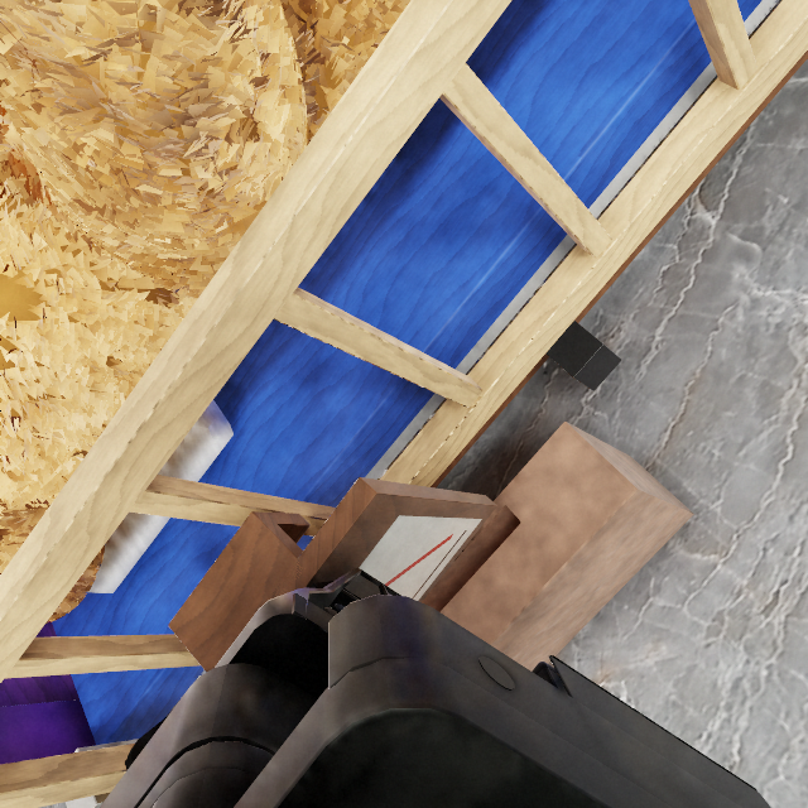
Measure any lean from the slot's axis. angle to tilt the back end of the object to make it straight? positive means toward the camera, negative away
-12°

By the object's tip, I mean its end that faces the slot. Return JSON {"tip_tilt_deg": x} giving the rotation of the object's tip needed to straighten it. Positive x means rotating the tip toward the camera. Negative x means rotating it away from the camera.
{"tip_tilt_deg": 12}

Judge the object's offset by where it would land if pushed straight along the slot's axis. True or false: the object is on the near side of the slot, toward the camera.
False

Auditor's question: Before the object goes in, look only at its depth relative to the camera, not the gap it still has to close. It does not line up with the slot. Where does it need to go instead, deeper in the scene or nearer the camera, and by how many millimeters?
Nearer the camera, 1.9 mm

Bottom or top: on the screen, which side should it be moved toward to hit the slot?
bottom

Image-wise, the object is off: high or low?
High

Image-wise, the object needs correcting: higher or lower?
Lower

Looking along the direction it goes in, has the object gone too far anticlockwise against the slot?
Yes

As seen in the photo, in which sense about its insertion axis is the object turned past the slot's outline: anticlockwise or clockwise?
anticlockwise

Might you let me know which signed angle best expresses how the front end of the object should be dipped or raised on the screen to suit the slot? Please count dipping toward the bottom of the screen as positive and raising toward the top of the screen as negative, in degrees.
+5°

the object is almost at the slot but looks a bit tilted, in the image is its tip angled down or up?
its tip is angled up.
